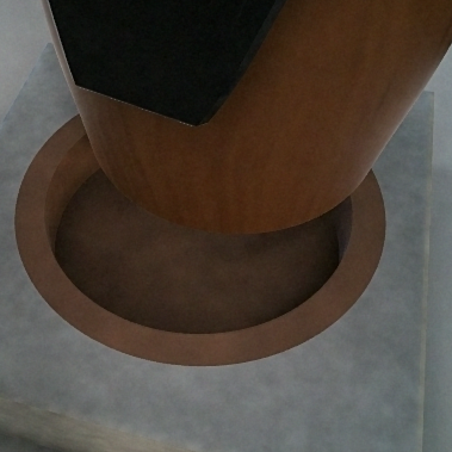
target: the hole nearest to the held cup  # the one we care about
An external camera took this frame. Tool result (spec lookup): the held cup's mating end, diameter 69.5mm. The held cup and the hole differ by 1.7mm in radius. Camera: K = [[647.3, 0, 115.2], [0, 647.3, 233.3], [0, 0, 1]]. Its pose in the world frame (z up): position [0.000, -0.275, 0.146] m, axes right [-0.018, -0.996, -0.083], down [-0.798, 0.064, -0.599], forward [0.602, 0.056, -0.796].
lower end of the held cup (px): (230, 121)
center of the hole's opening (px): (194, 198)
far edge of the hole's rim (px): (201, 96)
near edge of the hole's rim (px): (185, 333)
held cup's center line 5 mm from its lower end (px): (231, 105)
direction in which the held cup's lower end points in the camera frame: [0.07, 0.58, 0.81]
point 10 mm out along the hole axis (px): (195, 170)
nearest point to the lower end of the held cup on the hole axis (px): (195, 157)
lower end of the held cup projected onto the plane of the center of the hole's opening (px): (226, 164)

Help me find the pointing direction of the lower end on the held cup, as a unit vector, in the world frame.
[0.03, 0.01, -1.00]

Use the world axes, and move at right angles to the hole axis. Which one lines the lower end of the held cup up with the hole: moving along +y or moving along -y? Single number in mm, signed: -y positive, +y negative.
-9

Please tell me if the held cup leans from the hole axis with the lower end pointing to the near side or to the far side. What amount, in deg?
2 degrees to the far side

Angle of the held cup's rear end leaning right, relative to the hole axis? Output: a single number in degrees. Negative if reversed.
1

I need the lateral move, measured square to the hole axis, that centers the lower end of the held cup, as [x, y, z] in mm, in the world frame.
[-10.3, 9.0, 0.0]

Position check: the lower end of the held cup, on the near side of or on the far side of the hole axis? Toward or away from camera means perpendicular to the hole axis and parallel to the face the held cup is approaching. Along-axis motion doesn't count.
far side

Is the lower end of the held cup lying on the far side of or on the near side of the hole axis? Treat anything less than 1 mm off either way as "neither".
far side

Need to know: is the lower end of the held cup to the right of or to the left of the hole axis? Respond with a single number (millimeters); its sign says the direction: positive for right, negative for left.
7

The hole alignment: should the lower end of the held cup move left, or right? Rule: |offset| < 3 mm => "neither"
left

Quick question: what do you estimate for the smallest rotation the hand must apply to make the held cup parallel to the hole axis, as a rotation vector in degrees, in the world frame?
[-1, 2, 0]
